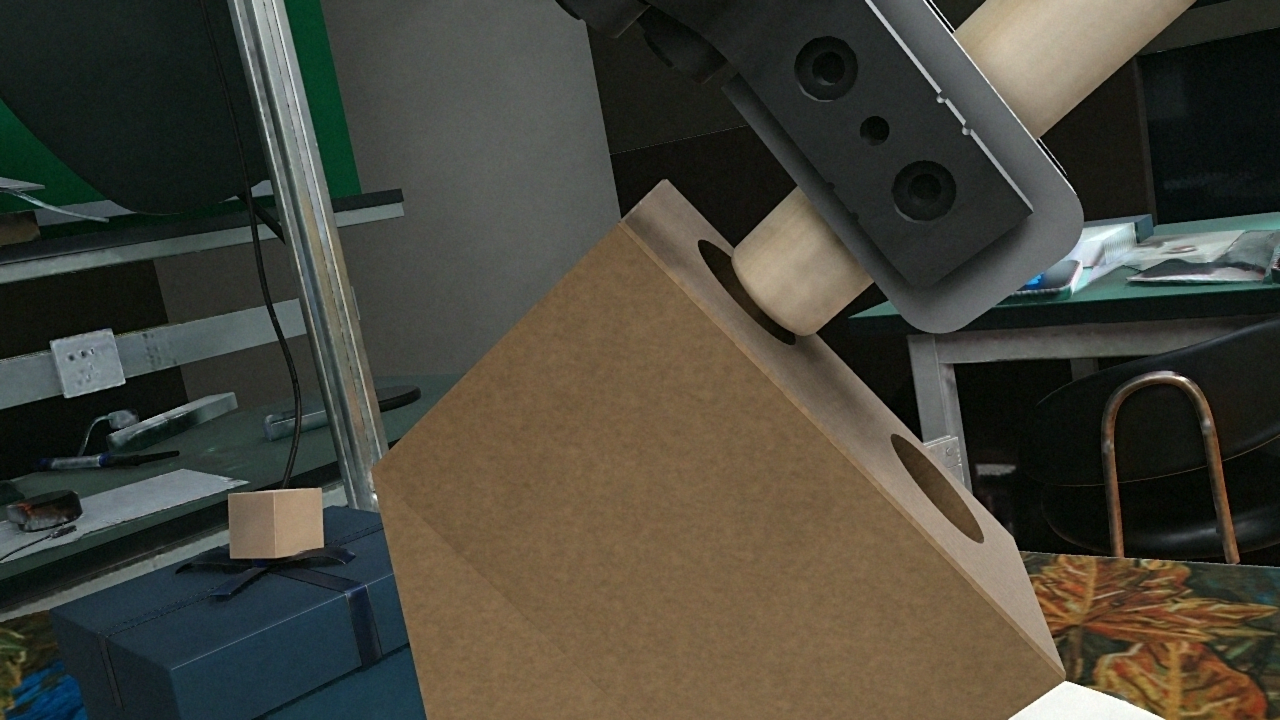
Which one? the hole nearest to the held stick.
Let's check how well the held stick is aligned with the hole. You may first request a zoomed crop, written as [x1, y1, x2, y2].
[630, 10, 1120, 500]
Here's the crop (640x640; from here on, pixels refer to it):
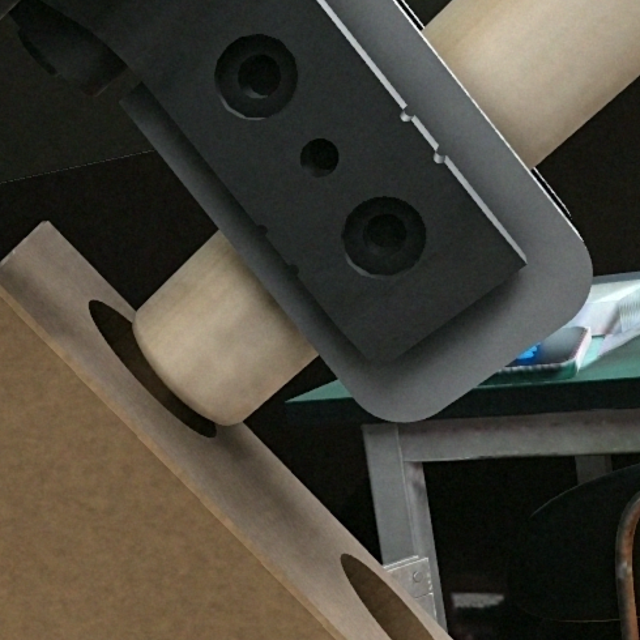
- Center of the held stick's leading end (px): [180, 374]
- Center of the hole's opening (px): [153, 367]
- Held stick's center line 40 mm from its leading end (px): [505, 74]
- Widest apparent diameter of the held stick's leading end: 152 px
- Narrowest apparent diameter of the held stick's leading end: 43 px
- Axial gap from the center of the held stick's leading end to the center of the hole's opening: 2.0 mm
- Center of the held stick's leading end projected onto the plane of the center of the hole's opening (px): [165, 387]
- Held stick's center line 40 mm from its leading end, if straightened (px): [506, 78]
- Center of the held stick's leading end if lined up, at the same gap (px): [167, 354]
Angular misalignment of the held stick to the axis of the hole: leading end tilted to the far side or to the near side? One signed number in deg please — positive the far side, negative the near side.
6
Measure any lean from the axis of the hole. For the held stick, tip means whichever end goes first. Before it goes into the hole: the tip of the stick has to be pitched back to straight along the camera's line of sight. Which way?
Toward the lens
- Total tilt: 6 degrees
